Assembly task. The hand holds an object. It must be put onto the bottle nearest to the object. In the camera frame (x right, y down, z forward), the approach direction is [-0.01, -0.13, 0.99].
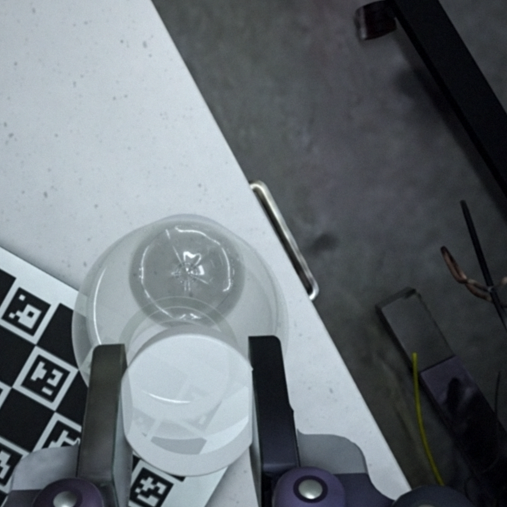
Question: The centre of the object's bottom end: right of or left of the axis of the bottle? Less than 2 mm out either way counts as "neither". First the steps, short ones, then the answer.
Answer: Leading end at [190, 390], bottle at [177, 358]
Gap along the axis ≈ 32.7 mm
Pushed straight on, it lands at [191, 361]
Its miss has a component of 13.3 px right
Scale that way ≈ 3.75 px/mm
Offset = 13.3 / 3.75 = 3.5 mm
Answer: Right
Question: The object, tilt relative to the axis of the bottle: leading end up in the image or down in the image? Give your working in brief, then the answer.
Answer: Leading end at [190, 390]
10 mm back along its center line: [190, 398]
If it were straight, that would be at [190, 401]
The difference has a component of 2.4 px up in the image
At about 4.61 px/mm, that's 2.4 / 4.61 = 0.5 mm
Its tail end leans asin(0.5 / 10) = 3° that way, so its leading end points down in the image
Answer: Down
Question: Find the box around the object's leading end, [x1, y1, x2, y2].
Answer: [124, 324, 256, 454]
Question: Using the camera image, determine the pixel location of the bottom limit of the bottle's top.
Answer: [178, 419]
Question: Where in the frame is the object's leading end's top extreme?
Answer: [190, 324]
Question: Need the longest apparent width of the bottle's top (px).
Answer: 124
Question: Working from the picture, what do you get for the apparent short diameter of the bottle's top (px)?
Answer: 121
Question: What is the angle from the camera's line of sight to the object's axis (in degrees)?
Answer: 11
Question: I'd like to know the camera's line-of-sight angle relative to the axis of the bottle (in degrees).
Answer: 11
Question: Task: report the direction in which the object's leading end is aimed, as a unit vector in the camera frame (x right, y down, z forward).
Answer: [0.00, -0.08, 1.00]
